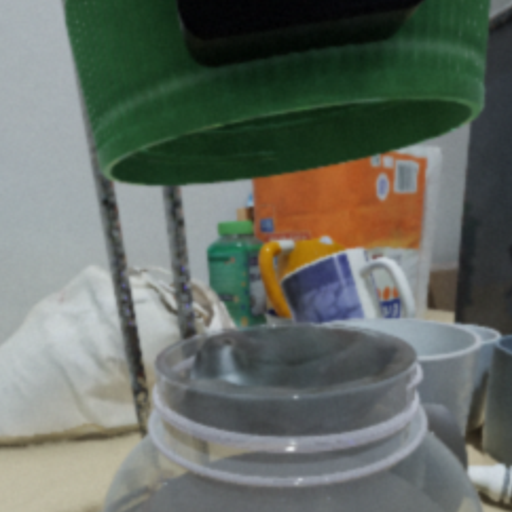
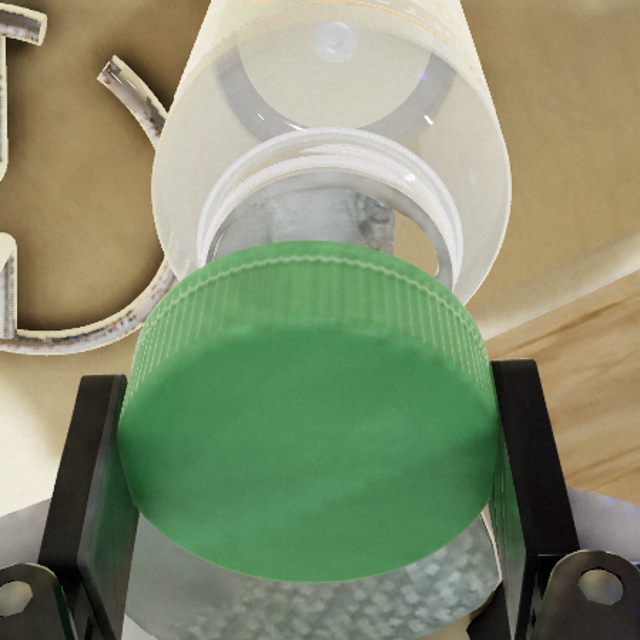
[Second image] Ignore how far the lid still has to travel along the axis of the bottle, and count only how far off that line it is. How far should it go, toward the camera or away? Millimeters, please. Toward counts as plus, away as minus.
-0.7 mm
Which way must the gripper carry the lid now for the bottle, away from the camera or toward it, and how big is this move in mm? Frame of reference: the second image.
Away from the camera, 0.7 mm.
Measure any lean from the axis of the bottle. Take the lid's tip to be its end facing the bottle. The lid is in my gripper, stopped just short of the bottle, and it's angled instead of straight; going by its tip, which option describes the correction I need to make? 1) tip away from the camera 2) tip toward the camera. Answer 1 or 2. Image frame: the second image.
1
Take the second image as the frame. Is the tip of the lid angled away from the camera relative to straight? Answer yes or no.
no
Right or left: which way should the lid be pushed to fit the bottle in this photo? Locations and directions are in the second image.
It should be pushed to the right.
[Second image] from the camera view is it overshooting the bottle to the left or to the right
to the left
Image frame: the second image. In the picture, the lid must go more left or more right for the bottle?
More right
